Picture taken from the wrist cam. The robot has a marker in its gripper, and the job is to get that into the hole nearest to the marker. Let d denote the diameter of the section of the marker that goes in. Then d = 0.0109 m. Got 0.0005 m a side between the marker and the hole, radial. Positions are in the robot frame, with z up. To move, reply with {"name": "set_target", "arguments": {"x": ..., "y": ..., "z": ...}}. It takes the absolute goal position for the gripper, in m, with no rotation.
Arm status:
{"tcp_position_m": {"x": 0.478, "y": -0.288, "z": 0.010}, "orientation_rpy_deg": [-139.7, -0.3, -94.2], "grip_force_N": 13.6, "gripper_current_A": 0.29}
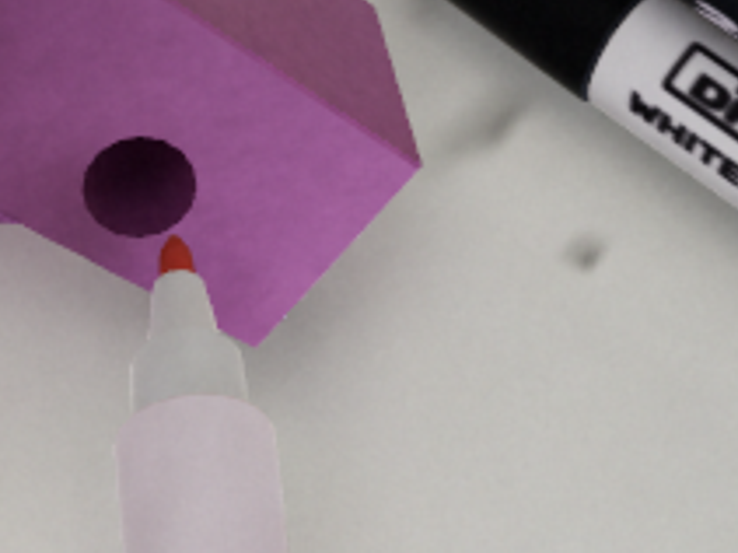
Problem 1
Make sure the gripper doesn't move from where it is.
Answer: {"name": "set_target", "arguments": {"x": 0.478, "y": -0.288, "z": 0.010}}
